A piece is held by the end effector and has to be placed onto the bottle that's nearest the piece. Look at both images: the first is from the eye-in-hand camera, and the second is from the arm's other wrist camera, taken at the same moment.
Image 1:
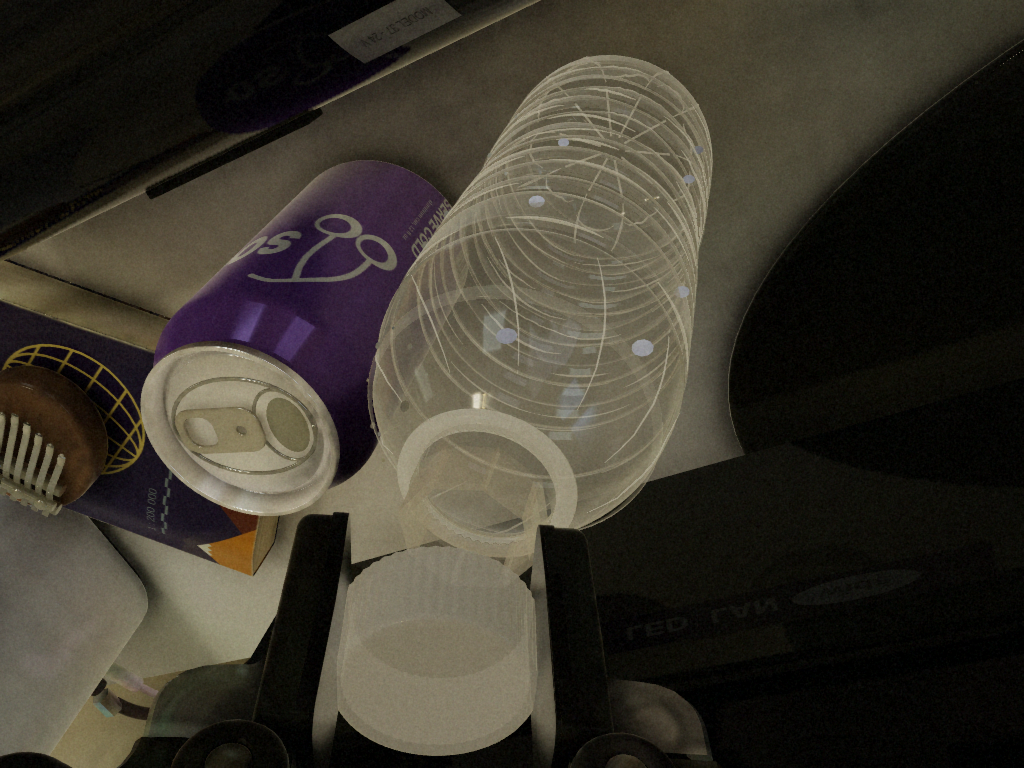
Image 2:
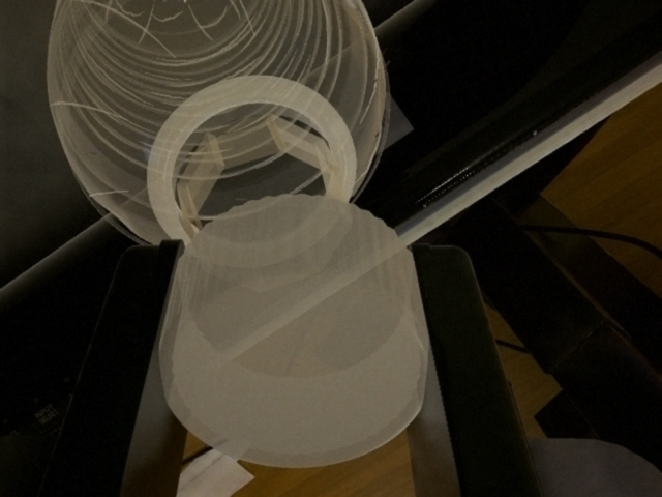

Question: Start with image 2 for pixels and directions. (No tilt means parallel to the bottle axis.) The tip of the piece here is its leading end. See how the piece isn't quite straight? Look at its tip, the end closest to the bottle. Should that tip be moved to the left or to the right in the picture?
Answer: Left

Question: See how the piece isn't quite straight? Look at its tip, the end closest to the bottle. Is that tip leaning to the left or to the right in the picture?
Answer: Right

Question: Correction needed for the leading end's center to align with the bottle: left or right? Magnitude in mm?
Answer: right, 0.3 mm
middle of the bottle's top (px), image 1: [468, 537]
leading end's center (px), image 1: [439, 619]
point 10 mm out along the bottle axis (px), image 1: [452, 580]
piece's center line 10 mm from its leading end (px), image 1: [436, 672]
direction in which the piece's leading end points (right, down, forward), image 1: [-0.02, -0.54, 0.84]
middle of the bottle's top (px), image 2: [270, 221]
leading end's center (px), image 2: [297, 299]
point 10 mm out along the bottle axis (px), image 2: [285, 260]
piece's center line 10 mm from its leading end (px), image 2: [297, 359]
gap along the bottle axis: 18.2 mm
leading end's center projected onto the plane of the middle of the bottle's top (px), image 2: [268, 222]
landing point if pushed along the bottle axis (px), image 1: [469, 537]
